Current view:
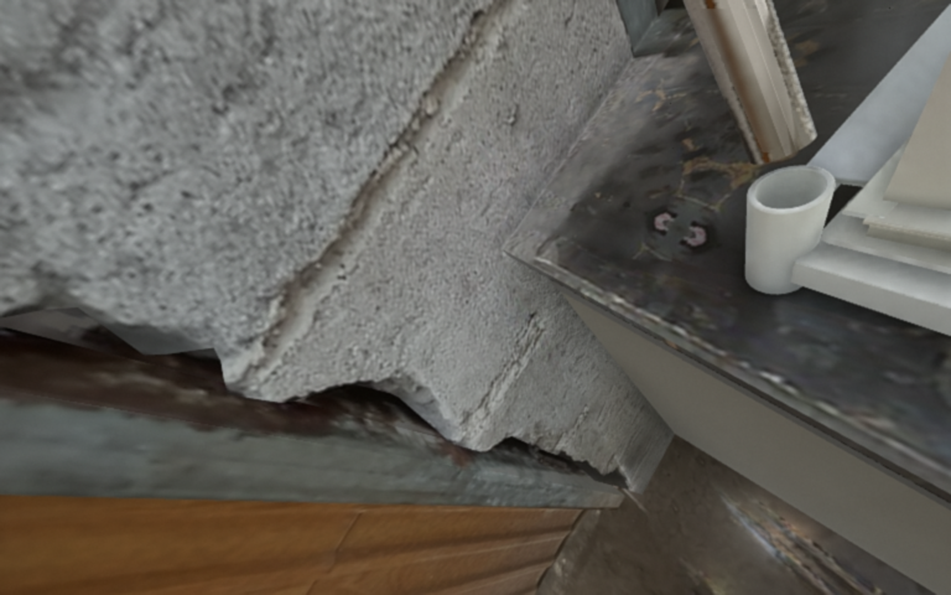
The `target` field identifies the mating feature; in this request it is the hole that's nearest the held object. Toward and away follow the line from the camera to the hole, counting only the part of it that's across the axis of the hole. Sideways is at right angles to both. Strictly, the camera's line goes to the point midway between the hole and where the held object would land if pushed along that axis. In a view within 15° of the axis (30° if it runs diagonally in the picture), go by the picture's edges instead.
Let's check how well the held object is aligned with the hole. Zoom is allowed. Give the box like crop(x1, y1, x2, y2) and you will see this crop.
crop(641, 0, 951, 310)
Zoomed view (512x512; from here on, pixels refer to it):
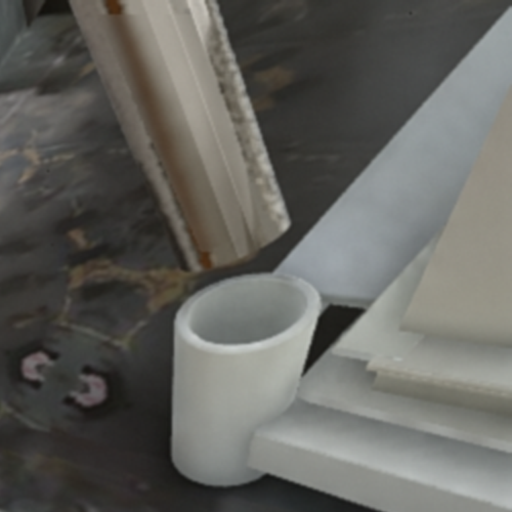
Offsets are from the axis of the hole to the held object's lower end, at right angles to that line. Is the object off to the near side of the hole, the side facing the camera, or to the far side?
far
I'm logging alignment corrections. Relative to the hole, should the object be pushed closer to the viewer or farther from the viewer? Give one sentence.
It should be pushed closer to the viewer.
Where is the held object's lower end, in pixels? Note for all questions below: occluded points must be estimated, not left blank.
(231, 245)
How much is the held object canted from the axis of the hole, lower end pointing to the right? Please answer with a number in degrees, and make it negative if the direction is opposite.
19
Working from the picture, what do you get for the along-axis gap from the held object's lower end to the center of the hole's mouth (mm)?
9.2 mm
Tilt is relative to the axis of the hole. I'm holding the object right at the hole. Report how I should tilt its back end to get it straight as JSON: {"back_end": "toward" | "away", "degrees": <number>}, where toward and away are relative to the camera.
{"back_end": "toward", "degrees": 20}
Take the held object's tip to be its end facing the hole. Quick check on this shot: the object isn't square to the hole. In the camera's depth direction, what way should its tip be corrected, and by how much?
Away from the camera, 20°
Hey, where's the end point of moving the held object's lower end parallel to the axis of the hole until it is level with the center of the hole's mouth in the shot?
(227, 281)
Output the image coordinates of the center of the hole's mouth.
(243, 311)
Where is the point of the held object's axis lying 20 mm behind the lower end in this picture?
(195, 149)
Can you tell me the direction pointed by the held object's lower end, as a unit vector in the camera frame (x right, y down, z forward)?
[0.61, 0.74, 0.28]
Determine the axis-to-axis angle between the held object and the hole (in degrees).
27 degrees
